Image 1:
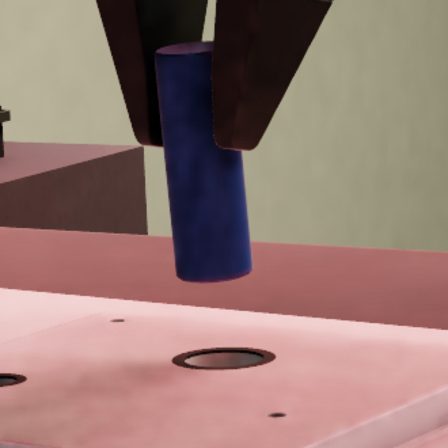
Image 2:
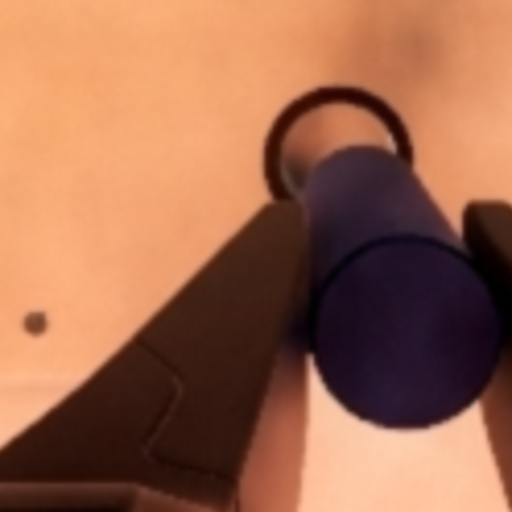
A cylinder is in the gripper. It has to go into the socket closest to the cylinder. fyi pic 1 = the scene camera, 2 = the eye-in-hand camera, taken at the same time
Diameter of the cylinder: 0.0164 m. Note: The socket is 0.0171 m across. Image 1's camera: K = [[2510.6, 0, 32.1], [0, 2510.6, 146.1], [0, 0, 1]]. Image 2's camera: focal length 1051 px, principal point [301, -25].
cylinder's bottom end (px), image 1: [214, 273]
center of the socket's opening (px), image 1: [223, 358]
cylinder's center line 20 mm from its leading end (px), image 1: [205, 182]
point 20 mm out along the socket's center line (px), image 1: [219, 265]
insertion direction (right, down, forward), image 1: [0.05, 0.99, 0.13]
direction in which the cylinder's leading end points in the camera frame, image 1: [0.11, 0.98, 0.18]
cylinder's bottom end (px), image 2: [362, 207]
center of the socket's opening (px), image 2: [338, 161]
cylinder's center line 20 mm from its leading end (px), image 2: [376, 246]
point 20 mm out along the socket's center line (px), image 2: [345, 200]
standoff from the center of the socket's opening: 17.8 mm
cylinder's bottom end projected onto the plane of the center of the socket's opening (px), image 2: [354, 171]
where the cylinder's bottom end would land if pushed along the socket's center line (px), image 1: [218, 355]

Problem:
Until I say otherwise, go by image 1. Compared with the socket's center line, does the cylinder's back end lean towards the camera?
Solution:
yes

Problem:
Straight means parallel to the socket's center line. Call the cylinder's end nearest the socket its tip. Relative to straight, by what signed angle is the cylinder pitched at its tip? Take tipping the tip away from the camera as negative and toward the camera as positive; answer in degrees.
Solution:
-3°

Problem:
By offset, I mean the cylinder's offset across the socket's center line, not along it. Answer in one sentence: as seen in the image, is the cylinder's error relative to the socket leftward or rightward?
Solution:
Its error is leftward.

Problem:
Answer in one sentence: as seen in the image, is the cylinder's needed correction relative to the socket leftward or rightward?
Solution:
Its needed correction is rightward.

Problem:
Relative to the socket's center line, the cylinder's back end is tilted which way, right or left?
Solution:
left

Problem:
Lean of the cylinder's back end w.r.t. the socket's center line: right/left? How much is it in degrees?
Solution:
3° left

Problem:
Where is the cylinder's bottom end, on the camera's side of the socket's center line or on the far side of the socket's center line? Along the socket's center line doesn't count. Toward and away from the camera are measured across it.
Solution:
far side
